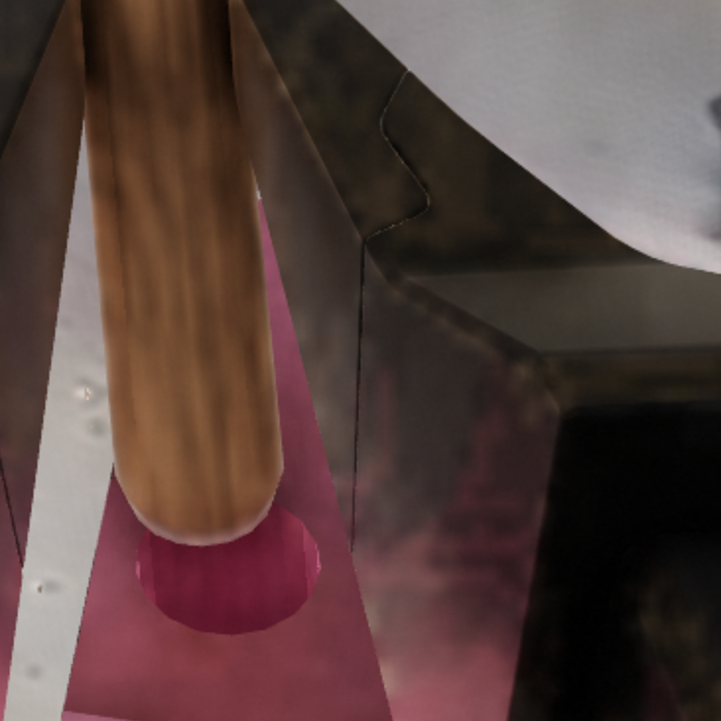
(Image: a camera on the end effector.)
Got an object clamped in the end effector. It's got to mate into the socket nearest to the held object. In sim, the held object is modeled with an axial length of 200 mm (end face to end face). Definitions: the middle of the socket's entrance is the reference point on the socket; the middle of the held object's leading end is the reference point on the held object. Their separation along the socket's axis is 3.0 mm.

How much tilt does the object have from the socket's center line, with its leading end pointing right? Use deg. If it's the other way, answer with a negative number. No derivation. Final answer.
0
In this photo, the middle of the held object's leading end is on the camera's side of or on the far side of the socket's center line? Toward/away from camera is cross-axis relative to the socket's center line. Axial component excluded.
Far side
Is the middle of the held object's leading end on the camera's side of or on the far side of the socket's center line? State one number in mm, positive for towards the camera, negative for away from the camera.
-4.9
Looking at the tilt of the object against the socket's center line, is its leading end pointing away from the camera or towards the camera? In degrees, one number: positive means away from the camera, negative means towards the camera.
1
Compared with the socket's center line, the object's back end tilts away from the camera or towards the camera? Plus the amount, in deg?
Towards, 1 degree
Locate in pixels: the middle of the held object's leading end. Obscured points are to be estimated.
(202, 499)
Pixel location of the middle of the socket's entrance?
(227, 558)
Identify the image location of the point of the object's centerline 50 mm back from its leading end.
(167, 130)
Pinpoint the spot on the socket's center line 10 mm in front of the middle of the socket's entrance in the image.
(220, 483)
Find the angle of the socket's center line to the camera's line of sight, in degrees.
41 degrees
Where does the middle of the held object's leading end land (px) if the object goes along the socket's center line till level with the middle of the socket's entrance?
(204, 520)
